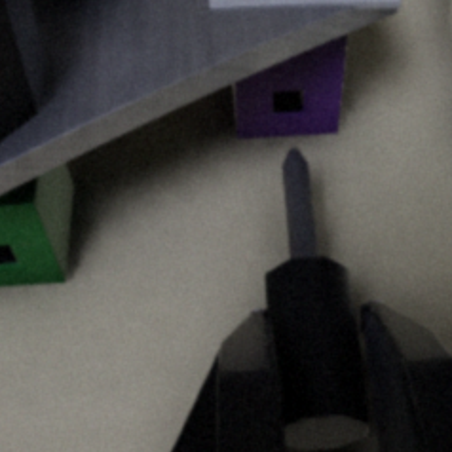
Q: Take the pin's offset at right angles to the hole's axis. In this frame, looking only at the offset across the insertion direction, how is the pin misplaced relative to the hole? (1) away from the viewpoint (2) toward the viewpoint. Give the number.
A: 2
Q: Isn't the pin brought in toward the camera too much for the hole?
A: Yes
